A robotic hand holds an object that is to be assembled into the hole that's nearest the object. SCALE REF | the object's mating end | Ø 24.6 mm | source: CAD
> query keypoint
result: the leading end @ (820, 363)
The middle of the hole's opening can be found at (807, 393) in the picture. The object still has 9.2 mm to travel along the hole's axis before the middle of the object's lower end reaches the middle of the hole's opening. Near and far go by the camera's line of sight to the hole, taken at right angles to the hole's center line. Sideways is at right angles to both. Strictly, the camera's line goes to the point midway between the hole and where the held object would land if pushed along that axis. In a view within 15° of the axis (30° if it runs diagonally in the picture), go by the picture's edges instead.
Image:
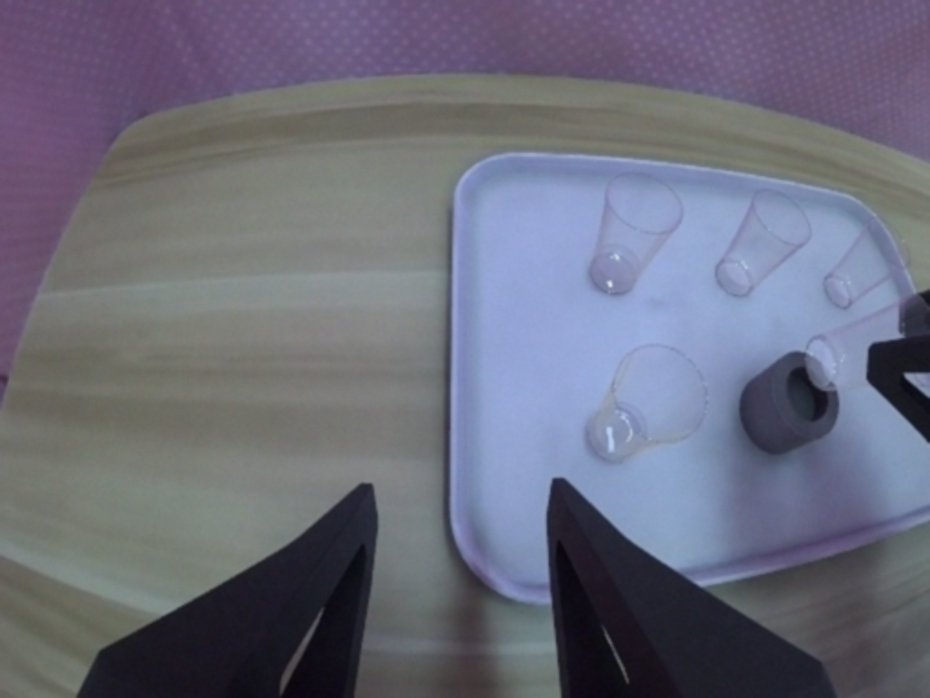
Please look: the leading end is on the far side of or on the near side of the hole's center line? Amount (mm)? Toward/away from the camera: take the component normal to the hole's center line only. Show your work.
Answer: Leading end at (820, 363), hole at (807, 393)
Gap along the axis ≈ 9.2 mm
Pushed straight in, it lands at (808, 371)
Its miss has a component of 10.6 px to the far side
Scale that way ≈ 1.51 px/mm
Offset = 10.6 / 1.51 = 7.0 mm
Answer: Far side, 7.0 mm
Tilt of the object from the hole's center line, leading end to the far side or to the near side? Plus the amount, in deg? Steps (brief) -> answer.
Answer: Leading end at (820, 363)
20 mm back along its center line: (854, 355)
If it were straight, that would be at (848, 343)
The difference has a component of 1.3 px to the far side
At about 1.44 px/mm, that's 1.3 / 1.44 = 0.9 mm
Its back end leans asin(0.9 / 20) = 3° that way, so its leading end points to the near side
Answer: Near side, 3°
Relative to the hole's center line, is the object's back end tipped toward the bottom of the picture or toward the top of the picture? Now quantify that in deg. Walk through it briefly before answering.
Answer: Leading end at (820, 363)
20 mm back along its center line: (854, 355)
If it were straight, that would be at (848, 343)
The difference has a component of 13.7 px toward the bottom of the picture
At about 2.44 px/mm, that's 13.7 / 2.44 = 5.6 mm
Its back end leans asin(5.6 / 20) = 16° that way, so its leading end points toward the top of the picture
Answer: Down, 16°
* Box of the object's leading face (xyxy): [803, 336, 835, 391]
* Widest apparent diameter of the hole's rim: 57 px
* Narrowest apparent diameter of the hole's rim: 39 px
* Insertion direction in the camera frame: [0.01, 0.41, 0.91]
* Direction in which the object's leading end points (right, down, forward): [-0.13, 0.17, 0.98]
